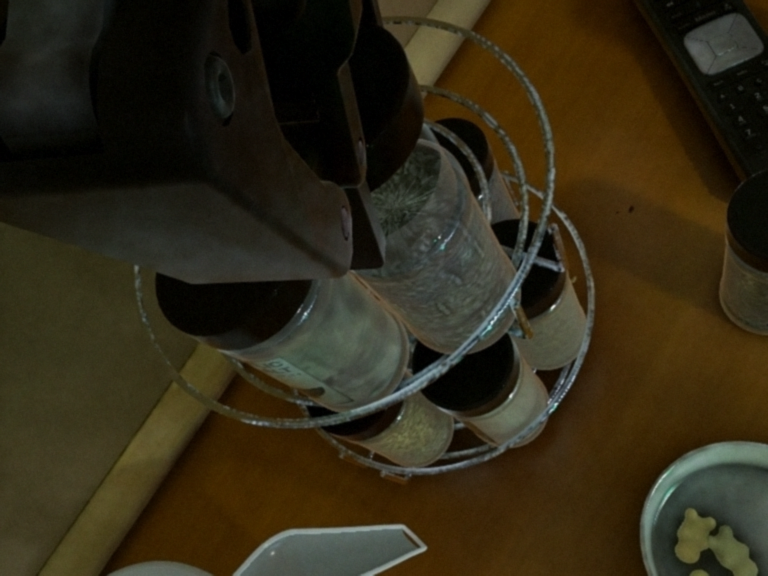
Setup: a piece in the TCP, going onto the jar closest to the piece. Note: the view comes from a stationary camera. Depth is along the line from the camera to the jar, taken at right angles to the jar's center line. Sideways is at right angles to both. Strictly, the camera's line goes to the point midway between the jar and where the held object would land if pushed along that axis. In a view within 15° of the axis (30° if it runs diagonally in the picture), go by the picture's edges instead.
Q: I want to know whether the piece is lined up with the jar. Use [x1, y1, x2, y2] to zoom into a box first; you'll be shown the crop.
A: [240, 0, 590, 350]
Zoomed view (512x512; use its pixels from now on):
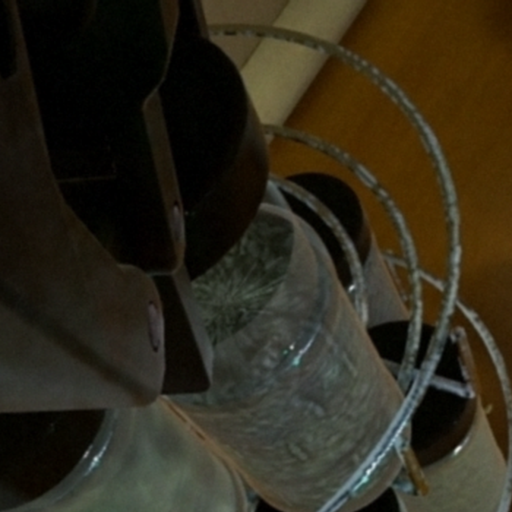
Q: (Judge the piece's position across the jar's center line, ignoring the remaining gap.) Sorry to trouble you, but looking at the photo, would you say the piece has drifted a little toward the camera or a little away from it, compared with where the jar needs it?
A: toward
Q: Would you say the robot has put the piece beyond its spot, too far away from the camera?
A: No
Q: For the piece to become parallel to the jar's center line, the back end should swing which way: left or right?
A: left
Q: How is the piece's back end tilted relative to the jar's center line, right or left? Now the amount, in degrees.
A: 5° right
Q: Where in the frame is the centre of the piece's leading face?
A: [135, 190]
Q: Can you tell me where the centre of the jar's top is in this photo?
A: [218, 296]
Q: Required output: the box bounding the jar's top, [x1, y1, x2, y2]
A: [116, 198, 328, 400]
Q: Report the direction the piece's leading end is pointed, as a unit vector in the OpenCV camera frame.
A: [0.31, 0.43, 0.85]
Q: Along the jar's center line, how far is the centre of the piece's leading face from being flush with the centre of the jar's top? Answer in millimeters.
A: 36.2 mm
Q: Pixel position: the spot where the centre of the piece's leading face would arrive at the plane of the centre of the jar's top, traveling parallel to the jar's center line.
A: [219, 300]
